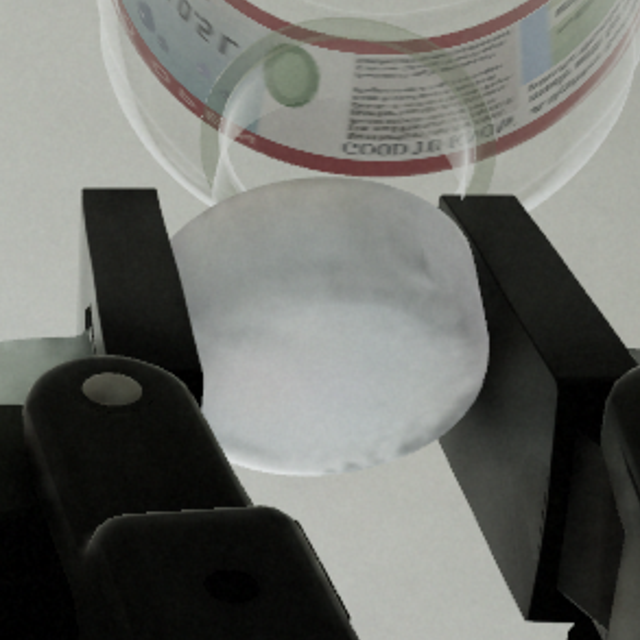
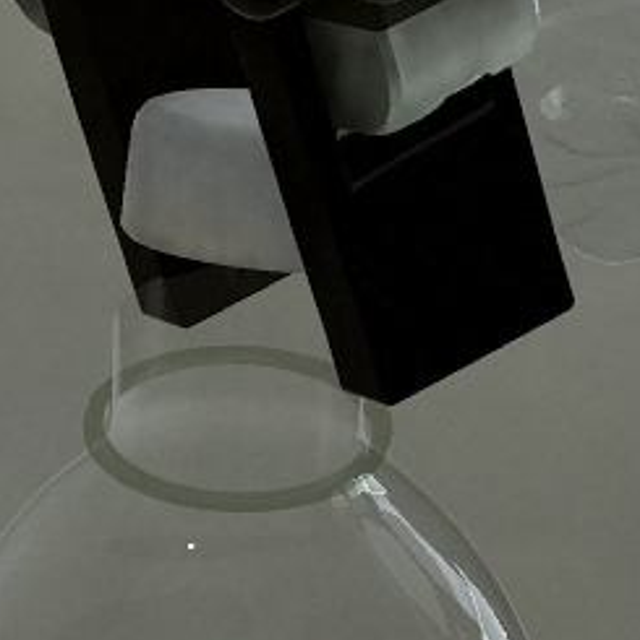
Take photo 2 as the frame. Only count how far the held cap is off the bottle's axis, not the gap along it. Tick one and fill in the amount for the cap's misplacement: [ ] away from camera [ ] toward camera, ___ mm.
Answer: Away from camera, 0.9 mm
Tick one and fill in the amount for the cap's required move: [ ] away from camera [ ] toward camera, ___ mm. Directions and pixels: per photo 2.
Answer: Toward camera, 0.9 mm
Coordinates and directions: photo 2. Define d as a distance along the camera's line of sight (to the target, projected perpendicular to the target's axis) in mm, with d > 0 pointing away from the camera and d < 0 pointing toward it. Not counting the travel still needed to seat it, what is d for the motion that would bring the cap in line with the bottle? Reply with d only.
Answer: -0.9
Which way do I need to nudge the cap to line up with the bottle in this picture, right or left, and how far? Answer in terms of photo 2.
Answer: Left, 3.4 mm
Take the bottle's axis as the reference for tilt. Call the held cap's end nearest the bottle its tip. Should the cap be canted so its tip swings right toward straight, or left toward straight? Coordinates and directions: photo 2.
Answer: Right
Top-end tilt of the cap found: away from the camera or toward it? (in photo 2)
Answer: The top end is tilted 19° away from the camera.
